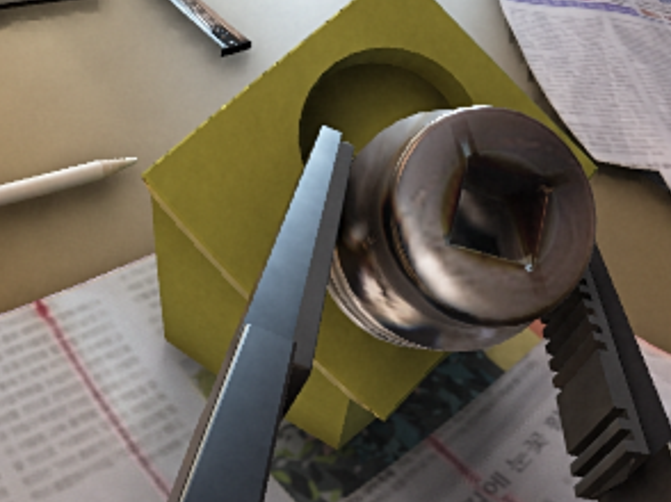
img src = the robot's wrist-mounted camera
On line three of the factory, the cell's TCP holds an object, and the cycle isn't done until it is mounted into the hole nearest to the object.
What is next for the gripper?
Shift the object 22.6 mm up in the image and 12.0 mm away from the camera. Then push it straight in.
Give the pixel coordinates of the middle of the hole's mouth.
(394, 138)
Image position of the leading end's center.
(421, 241)
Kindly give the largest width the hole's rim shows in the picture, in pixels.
193 px
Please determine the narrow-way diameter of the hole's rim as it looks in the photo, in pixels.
179 px
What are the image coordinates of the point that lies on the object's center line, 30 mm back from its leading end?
(480, 220)
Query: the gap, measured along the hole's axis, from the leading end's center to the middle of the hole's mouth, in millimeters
18.8 mm
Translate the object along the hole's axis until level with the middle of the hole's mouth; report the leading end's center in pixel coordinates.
(395, 247)
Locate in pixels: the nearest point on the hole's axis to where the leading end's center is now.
(419, 119)
